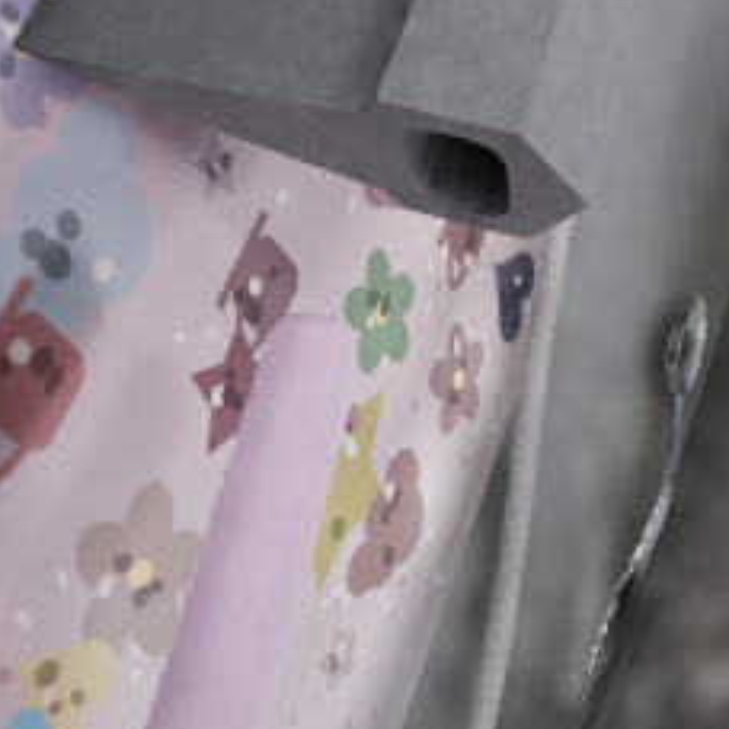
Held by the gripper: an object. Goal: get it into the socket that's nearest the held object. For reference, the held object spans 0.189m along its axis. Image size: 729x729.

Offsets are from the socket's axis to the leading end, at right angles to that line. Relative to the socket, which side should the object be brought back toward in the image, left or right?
Right
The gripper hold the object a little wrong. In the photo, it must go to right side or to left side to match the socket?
Right side
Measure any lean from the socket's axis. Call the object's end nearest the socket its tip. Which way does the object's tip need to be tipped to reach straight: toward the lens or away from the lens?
Toward the lens, by 19.4°.
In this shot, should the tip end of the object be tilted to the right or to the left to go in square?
It should be tilted to the right.
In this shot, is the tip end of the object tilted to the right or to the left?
It's tilted to the left.
